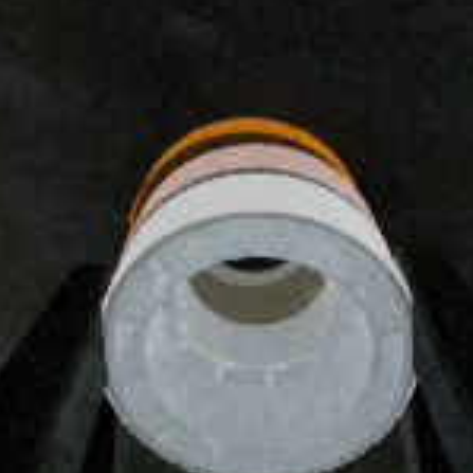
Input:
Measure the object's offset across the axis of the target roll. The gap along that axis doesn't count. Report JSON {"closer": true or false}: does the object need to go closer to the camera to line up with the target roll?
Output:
{"closer": false}

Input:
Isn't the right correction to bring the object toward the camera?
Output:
No

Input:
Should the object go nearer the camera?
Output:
No
